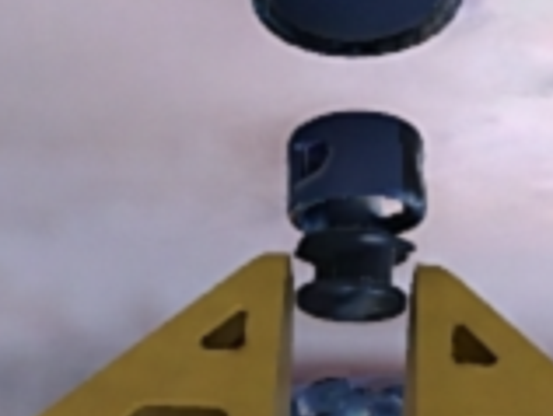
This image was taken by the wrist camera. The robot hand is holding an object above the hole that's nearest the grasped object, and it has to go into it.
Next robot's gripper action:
Swing the object's back end 4 deg right, pivoting on its leading end. Move the object 0.5 mm right and 3.0 mm to the near side. Then push it straight in.
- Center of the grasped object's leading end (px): (353, 246)
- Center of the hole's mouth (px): (357, 219)
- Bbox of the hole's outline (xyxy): [300, 196, 414, 239]
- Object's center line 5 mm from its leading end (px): (351, 286)
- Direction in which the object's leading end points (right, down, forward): [0.04, -0.92, 0.39]
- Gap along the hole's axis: 2.2 mm
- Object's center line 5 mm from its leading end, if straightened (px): (354, 286)
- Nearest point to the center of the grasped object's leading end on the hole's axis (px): (357, 236)
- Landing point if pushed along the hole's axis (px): (353, 228)
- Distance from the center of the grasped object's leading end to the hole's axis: 3.1 mm
